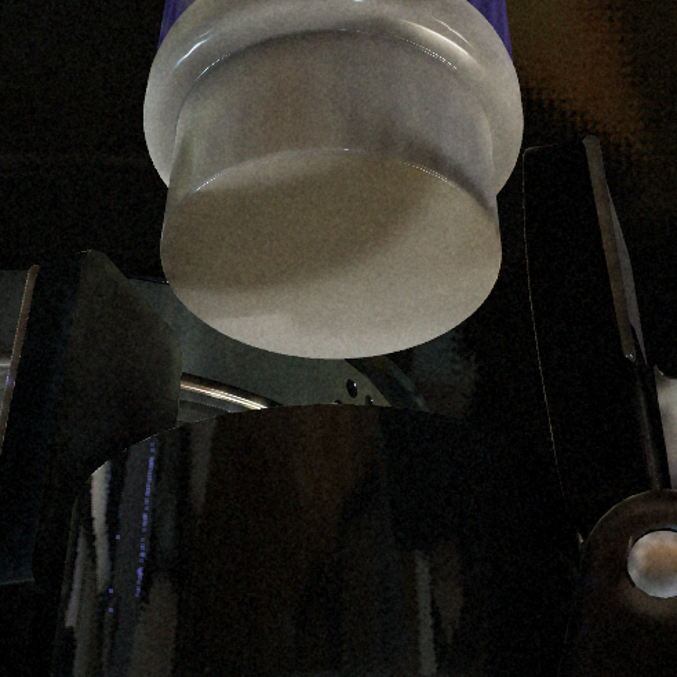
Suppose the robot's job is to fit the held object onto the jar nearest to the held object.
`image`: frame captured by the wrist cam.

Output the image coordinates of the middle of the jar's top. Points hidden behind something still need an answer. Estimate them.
(331, 266)
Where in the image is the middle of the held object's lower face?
(327, 529)
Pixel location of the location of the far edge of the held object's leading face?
(325, 620)
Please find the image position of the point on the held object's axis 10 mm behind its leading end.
(327, 639)
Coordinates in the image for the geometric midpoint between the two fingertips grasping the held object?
(332, 240)
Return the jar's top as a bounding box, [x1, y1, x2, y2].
[161, 151, 502, 359]
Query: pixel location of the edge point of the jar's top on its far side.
(329, 361)
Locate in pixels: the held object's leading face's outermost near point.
(330, 401)
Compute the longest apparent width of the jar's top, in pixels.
342
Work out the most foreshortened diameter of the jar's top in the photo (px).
208
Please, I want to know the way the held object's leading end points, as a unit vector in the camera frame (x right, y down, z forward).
[-0.04, -0.78, 0.62]
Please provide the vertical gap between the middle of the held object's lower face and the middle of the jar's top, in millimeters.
35.2
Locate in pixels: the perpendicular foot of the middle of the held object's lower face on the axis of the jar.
(325, 560)
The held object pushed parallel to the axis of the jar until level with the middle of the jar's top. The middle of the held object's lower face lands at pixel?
(333, 229)
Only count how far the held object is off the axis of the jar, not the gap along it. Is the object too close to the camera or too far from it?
Too close
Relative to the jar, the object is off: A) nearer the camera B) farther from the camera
A
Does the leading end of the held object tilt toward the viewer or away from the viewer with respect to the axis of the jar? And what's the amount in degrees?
1° toward
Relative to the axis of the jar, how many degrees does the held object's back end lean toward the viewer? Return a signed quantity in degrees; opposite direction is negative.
-1
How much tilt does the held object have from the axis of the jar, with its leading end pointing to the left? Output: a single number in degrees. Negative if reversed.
1
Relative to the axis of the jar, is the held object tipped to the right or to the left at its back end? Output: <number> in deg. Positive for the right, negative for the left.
1
